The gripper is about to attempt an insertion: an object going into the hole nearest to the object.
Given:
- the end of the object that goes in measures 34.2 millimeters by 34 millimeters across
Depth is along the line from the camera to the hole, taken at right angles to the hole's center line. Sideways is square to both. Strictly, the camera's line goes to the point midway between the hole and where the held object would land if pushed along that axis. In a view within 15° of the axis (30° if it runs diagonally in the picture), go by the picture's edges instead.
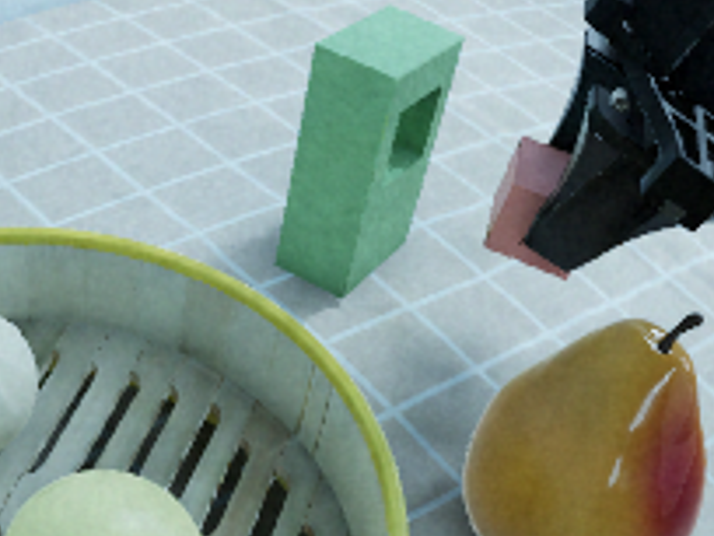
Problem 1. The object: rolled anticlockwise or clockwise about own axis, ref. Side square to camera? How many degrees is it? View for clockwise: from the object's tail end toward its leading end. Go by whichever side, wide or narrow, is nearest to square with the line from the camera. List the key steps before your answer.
Across its leading end, its midline runs from (487, 221) to (517, 157)
Square to the camera, that would run from (487, 230) to (517, 149)
So it's rolled about 36° anticlockwise
Answer: 36° anticlockwise
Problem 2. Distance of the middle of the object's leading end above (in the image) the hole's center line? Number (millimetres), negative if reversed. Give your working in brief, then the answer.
Leading end at (502, 190), hole at (412, 136)
Gap along the axis ≈ 37.7 mm
Pushed straight in, it lands at (415, 145)
Its miss has a component of 7.2 px toward the bottom of the picture
Scale that way ≈ 2.51 px/mm
Offset = 7.2 / 2.51 = 2.9 mm
Answer: -2.9
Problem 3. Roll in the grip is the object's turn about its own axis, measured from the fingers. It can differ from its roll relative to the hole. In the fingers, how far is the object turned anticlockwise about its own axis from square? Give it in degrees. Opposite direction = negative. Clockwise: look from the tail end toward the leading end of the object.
3
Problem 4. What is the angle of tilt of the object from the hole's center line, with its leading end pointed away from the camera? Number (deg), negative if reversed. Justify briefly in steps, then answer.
If it were straight, the object would be seen about 78° from end-on
It's seen about 96° from end-on
Its tail end leans 96 - 78 = 18° further from the camera, so its leading end points nearer to the camera
Answer: -18
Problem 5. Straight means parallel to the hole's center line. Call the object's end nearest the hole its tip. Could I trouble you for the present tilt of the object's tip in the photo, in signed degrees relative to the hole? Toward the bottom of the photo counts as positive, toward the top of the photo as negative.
+6°
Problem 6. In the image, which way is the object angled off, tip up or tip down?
Tip down
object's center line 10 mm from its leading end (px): (526, 200)
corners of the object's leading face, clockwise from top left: (521, 133), (513, 182), (481, 247), (492, 196)
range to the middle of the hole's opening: 40.5 cm
